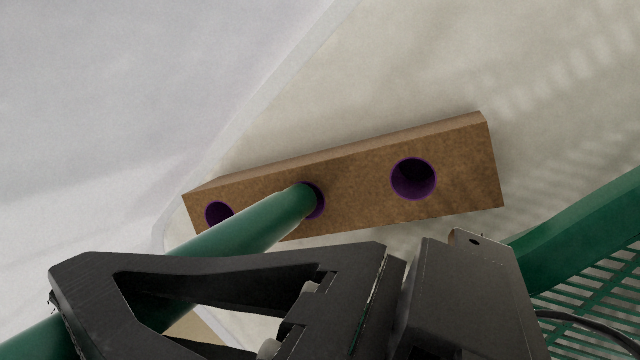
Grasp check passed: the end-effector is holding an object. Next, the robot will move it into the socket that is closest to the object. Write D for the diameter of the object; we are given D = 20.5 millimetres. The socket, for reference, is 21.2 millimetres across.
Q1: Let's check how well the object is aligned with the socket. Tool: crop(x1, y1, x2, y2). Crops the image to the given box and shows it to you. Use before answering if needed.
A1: crop(200, 120, 350, 270)
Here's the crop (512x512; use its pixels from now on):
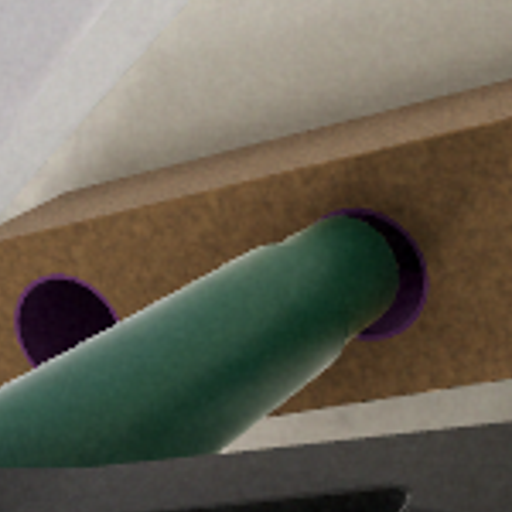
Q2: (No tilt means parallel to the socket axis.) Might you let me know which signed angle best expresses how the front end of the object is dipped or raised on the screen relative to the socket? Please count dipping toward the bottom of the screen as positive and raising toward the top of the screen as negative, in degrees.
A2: +2°
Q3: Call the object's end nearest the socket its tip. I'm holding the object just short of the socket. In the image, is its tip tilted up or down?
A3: Down
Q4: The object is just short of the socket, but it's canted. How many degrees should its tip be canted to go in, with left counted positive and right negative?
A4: +5°
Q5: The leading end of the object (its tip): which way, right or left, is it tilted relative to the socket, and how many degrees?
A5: Right, 5°
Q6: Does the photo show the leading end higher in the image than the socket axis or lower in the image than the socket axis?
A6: Higher
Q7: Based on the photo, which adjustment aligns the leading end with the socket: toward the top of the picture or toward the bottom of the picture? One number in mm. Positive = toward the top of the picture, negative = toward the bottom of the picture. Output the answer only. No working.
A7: -2
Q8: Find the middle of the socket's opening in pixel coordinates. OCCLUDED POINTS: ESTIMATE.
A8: (361, 275)
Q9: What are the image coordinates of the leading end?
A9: (347, 270)
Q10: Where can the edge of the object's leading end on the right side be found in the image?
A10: (399, 278)
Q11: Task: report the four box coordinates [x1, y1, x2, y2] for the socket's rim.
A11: [301, 213, 423, 335]
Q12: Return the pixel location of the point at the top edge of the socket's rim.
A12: (360, 213)
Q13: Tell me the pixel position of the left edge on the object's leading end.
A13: (297, 262)
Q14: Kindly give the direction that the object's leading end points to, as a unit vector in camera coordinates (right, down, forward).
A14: [0.40, -0.25, 0.88]
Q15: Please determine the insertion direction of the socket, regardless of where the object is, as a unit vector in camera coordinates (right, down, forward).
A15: [0.31, -0.29, 0.91]
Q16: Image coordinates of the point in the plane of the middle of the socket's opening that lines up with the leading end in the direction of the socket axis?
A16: (354, 263)
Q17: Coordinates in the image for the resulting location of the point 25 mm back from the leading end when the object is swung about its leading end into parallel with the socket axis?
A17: (284, 328)
